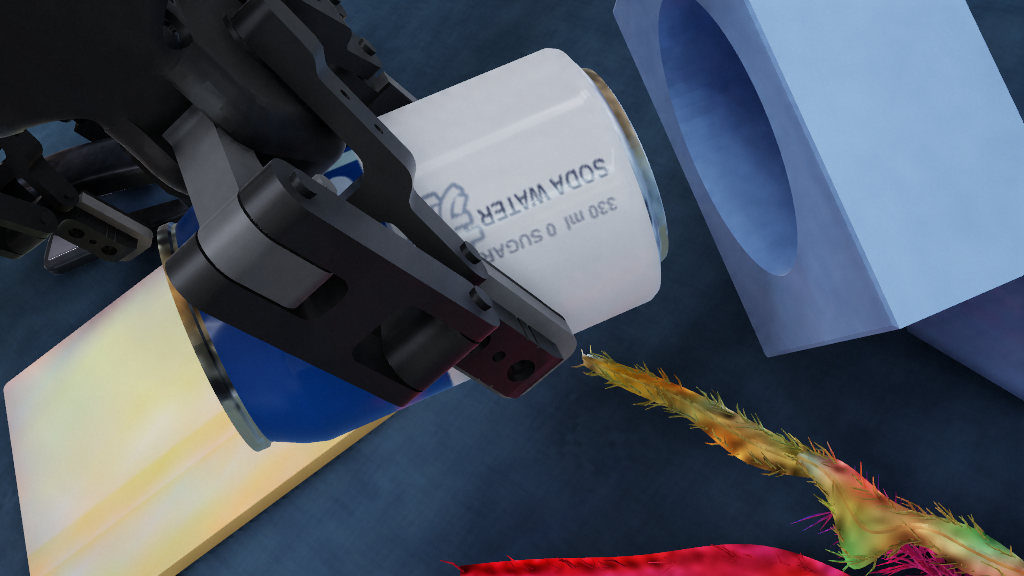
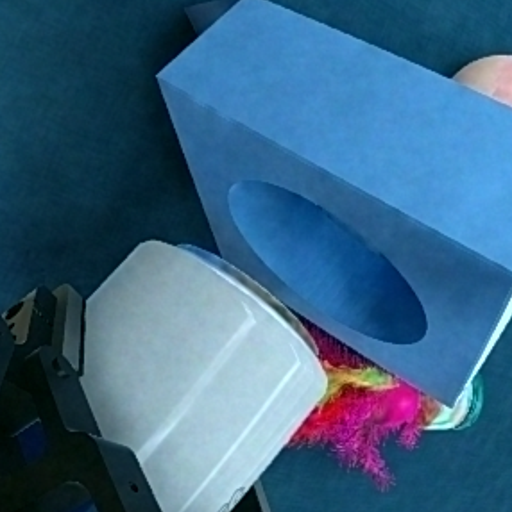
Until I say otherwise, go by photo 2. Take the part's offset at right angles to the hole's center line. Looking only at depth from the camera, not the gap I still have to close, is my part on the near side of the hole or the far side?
It's on the near side.
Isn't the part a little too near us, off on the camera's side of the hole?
Yes
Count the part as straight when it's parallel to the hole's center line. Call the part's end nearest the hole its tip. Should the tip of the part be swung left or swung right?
It should be swung right.
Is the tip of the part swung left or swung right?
It's swung left.
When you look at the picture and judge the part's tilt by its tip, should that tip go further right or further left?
The tip should go further right.
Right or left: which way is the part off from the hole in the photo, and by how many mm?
Left, 10.4 mm
